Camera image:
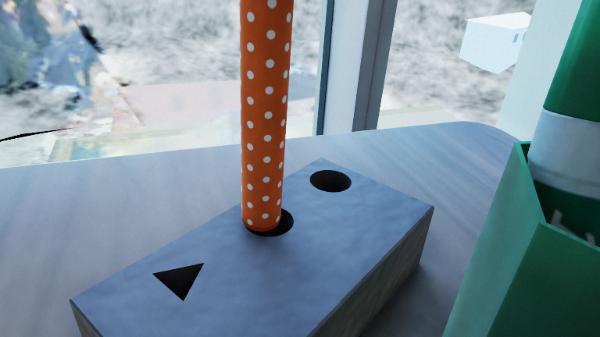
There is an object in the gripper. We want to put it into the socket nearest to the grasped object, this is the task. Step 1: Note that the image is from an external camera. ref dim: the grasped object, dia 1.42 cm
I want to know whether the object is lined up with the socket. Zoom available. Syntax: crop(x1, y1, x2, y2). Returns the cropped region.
crop(160, 80, 370, 290)
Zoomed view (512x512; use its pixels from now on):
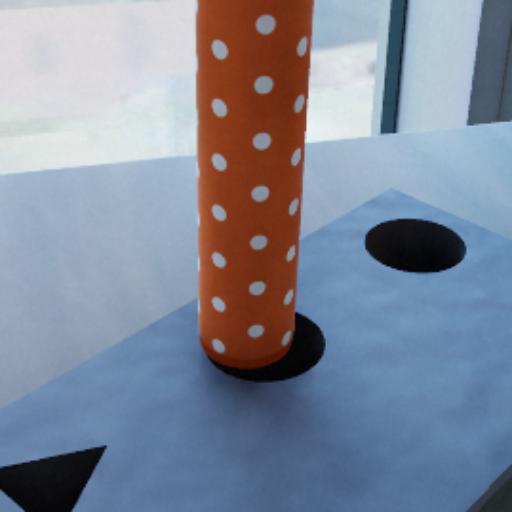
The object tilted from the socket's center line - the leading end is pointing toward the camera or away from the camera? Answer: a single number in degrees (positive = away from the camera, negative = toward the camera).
3.0
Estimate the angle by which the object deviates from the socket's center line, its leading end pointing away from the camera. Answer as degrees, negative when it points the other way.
3.0
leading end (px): [246, 339]
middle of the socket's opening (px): [265, 342]
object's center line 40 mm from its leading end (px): [252, 100]
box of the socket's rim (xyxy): [204, 306, 325, 382]
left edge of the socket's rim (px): [204, 342]
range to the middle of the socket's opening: 14.7 cm
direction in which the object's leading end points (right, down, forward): [-0.07, 0.83, 0.55]
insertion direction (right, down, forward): [-0.05, 0.86, 0.51]
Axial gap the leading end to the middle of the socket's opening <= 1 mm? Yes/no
yes
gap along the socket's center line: 1.0 mm
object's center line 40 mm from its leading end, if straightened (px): [246, 93]
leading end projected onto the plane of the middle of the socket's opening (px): [246, 344]
